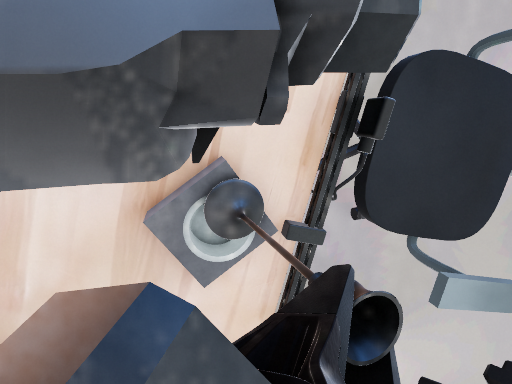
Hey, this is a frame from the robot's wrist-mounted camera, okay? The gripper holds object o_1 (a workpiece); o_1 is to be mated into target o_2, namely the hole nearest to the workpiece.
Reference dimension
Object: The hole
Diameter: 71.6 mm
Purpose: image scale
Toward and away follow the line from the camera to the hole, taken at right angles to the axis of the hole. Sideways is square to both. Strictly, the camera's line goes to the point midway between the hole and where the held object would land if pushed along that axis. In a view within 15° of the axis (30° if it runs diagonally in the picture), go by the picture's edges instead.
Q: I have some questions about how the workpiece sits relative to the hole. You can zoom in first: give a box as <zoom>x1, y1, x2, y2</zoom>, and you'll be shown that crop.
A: <zoom>110, 84, 410, 384</zoom>
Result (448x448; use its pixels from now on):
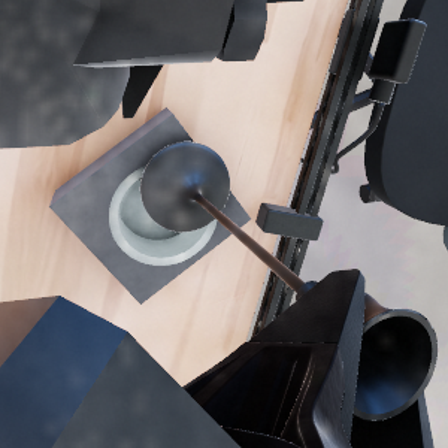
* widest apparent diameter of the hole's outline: 93 px
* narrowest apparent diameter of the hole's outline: 85 px
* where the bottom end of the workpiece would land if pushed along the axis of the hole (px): (184, 184)

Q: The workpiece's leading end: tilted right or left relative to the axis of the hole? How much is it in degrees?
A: left, 6°

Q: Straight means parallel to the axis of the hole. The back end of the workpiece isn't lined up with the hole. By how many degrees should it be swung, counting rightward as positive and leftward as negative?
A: -6°
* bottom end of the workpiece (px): (185, 186)

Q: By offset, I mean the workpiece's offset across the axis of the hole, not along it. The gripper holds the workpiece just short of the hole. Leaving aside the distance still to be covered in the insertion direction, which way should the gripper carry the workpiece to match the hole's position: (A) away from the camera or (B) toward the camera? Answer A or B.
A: A

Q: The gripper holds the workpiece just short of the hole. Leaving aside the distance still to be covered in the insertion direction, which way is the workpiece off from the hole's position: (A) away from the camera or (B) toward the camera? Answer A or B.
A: B

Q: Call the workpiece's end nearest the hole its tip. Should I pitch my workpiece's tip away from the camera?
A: No.

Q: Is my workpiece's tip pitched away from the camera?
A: Yes.
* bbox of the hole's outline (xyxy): [118, 170, 209, 257]

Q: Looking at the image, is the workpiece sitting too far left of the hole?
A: No

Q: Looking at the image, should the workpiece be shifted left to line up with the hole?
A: Yes
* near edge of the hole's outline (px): (146, 174)
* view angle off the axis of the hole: 21°
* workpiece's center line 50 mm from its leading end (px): (204, 203)
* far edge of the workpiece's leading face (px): (202, 225)
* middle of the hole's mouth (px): (165, 215)
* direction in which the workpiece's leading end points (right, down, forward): [-0.31, -0.16, 0.94]
